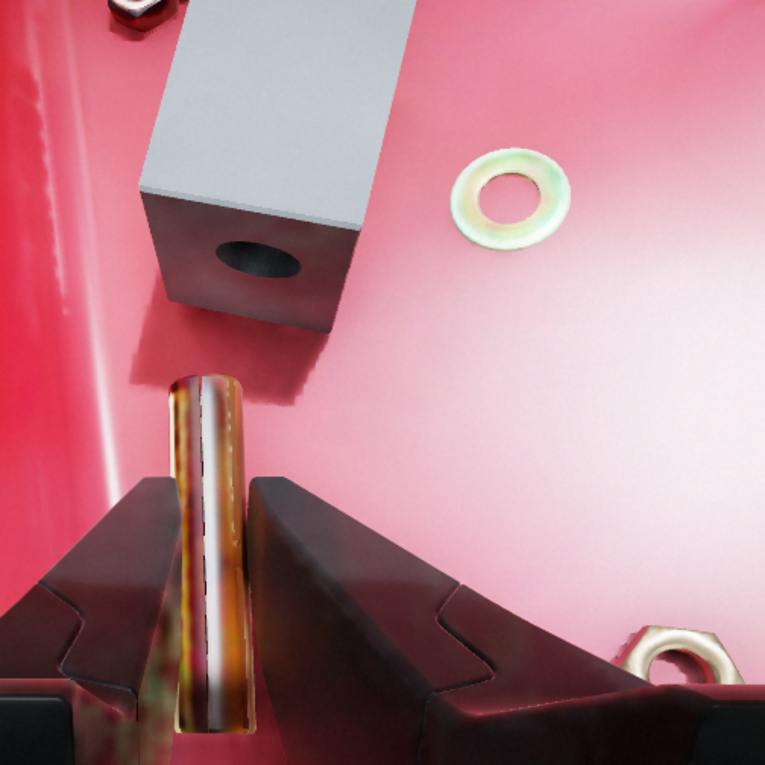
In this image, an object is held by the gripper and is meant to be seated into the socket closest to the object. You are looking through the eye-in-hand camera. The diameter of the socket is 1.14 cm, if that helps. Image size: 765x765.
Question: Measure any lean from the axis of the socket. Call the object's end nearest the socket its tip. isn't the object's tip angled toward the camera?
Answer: no
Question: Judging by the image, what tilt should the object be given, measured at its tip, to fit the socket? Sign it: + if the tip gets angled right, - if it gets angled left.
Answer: 15°
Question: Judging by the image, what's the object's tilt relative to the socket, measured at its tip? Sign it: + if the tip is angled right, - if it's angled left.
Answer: -15°
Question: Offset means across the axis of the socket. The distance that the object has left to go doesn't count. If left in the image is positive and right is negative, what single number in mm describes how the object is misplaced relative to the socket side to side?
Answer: +2.6 mm
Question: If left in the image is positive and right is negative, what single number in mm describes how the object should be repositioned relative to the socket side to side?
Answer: -2.6 mm
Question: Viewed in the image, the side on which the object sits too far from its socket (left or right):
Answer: Left
